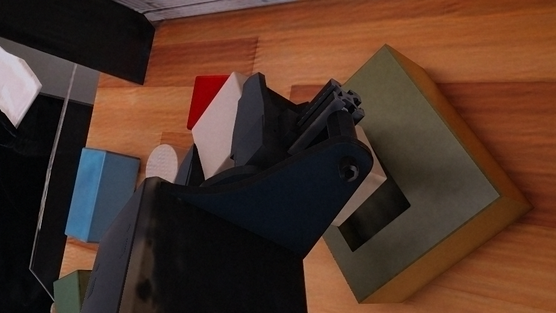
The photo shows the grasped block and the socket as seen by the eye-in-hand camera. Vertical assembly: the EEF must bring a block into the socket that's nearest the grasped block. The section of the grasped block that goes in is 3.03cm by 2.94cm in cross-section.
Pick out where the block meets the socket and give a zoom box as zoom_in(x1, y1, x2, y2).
zoom_in(110, 10, 410, 310)
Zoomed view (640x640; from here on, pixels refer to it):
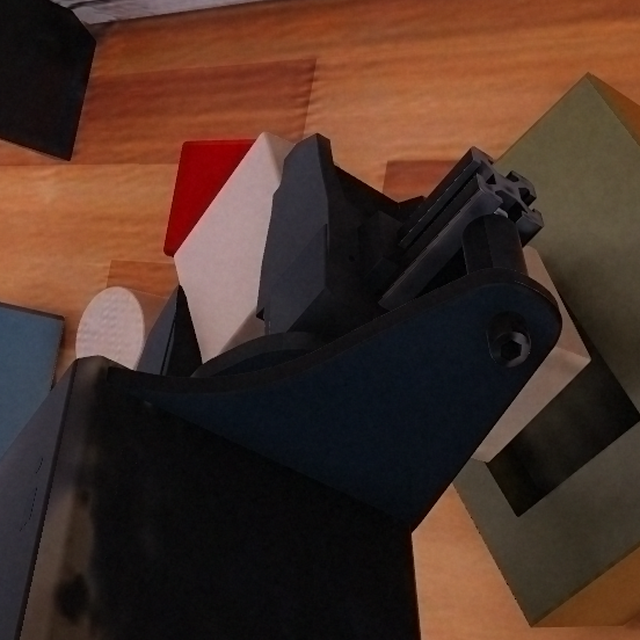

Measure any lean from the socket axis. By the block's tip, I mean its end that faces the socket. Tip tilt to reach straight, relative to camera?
16° away from the camera.

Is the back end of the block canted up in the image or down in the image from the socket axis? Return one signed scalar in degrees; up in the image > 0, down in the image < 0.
3

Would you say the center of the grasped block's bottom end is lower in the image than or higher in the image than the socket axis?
Higher

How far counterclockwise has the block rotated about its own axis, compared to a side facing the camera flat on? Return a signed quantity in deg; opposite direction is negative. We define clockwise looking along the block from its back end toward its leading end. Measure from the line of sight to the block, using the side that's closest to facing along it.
-35
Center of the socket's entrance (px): (536, 403)
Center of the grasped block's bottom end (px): (512, 356)
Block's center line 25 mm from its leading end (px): (410, 320)
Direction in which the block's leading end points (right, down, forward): [0.79, 0.27, 0.55]
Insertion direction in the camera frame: [0.63, 0.18, 0.76]
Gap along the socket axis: 10.1 mm
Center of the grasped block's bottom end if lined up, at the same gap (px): (508, 397)
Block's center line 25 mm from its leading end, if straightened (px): (434, 334)
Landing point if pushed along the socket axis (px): (540, 364)
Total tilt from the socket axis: 16 deg
